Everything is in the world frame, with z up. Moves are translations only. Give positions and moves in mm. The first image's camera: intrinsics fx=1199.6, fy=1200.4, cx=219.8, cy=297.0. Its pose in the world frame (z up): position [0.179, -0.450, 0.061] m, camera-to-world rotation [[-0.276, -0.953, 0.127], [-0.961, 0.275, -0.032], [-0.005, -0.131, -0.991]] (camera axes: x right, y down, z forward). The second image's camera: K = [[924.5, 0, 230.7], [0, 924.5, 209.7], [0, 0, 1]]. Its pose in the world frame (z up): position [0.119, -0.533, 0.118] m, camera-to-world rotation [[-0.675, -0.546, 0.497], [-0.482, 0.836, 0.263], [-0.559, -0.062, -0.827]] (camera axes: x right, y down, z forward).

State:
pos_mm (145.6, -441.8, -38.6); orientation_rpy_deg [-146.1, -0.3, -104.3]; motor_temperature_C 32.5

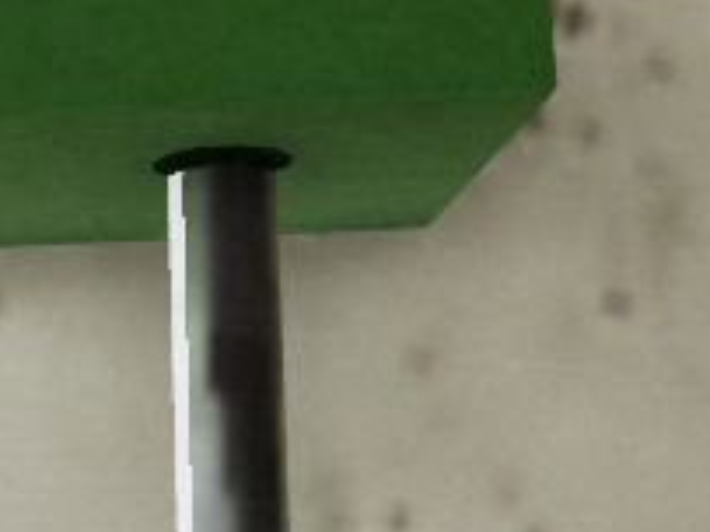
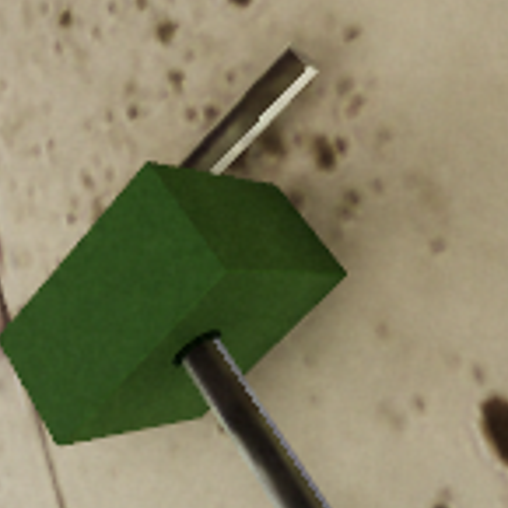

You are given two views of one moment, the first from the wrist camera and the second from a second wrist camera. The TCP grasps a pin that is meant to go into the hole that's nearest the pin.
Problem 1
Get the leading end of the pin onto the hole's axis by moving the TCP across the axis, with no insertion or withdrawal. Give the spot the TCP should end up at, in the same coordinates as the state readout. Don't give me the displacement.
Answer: (145.6, -441.8, -38.0)
